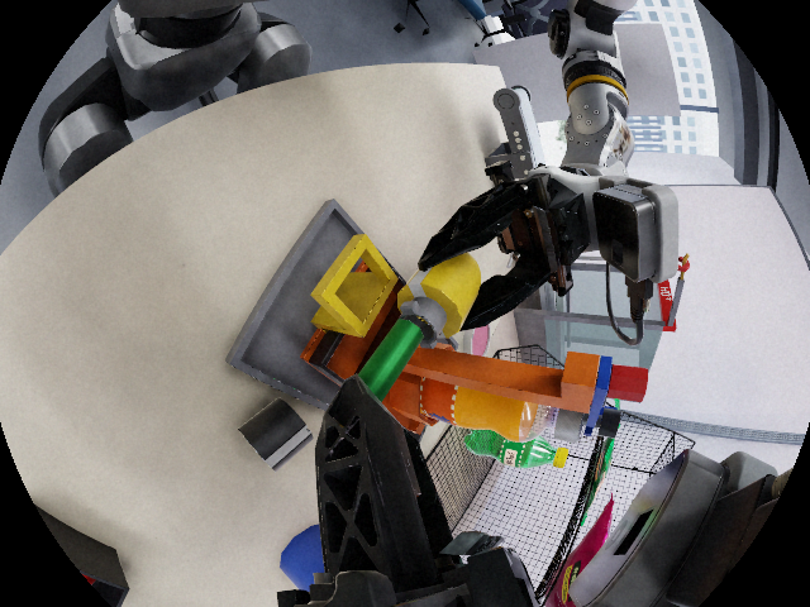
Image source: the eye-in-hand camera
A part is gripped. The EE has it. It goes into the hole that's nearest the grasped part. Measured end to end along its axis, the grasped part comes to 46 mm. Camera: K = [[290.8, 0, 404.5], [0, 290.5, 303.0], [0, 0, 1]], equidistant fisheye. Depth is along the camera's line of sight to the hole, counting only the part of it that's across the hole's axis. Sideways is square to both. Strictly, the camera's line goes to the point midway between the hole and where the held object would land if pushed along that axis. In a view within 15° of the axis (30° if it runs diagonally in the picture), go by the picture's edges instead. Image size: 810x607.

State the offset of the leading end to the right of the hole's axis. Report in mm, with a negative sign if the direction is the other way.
-3
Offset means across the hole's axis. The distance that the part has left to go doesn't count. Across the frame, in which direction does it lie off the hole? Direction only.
left
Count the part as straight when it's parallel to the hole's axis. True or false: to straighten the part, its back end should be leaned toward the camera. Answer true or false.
true
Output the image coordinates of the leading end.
(410, 329)
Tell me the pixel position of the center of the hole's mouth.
(416, 329)
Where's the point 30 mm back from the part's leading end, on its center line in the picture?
(373, 382)
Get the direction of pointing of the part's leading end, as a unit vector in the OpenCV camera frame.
[0.51, -0.69, 0.52]
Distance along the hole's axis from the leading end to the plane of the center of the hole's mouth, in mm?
2 mm
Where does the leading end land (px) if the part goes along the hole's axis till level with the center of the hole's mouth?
(412, 326)
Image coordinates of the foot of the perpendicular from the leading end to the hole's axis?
(415, 332)
